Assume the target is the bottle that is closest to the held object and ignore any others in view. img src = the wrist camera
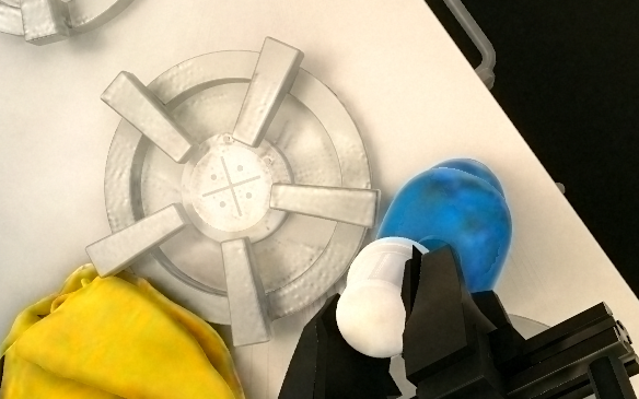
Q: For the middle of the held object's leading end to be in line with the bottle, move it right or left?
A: right
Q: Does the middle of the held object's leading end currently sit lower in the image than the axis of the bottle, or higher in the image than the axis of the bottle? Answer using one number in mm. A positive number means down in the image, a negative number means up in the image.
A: 2.7
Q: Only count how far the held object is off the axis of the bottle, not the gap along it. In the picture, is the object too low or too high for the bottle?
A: It's too low in the picture.
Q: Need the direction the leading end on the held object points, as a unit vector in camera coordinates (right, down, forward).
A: [0.20, -0.25, 0.95]
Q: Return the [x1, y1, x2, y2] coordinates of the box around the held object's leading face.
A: [352, 236, 445, 324]
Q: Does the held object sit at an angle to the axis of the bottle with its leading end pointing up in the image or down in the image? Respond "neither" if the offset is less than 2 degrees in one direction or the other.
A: up
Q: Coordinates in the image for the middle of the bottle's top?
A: [433, 266]
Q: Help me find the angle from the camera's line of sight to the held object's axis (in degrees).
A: 26 degrees
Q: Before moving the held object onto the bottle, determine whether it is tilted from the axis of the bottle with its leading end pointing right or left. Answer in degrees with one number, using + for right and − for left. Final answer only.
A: 6
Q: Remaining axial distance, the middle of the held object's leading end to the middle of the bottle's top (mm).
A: Unclear from nearly end-on: roughly 0 to 15 mm. A side view would settle it.
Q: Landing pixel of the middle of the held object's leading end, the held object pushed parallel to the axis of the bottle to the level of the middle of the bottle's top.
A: [401, 275]
